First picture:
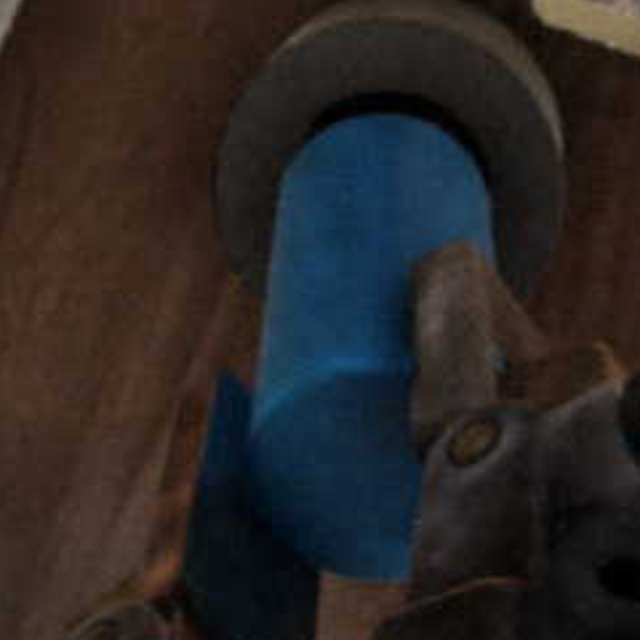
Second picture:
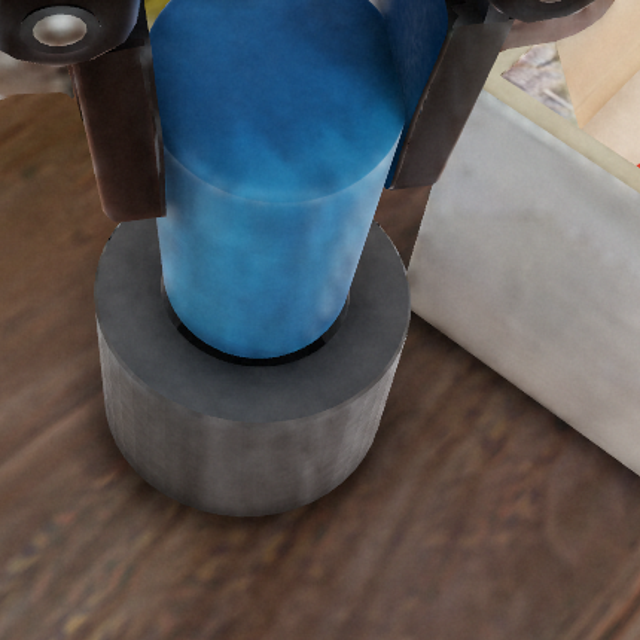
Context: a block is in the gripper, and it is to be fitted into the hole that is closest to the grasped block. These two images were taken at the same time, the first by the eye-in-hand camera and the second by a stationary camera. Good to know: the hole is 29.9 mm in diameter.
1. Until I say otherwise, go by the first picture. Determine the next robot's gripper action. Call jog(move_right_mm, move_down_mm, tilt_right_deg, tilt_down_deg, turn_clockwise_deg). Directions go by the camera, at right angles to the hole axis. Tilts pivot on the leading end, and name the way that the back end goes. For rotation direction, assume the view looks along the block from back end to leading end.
jog(0.0, -0.3, -5, -15, 0)
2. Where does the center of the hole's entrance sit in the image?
(386, 194)
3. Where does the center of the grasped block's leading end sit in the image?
(383, 204)
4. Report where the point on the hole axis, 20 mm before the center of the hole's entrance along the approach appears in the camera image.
(373, 231)
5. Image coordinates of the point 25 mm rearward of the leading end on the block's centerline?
(382, 302)
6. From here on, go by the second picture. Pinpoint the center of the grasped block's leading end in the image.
(257, 270)
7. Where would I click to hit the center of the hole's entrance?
(256, 286)
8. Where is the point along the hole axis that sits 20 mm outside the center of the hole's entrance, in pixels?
(265, 206)
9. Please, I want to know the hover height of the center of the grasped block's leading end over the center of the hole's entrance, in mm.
4.7 mm
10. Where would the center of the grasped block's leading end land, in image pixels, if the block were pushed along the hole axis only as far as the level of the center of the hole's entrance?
(256, 287)
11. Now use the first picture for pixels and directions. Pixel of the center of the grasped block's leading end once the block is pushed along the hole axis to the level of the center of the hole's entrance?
(386, 196)
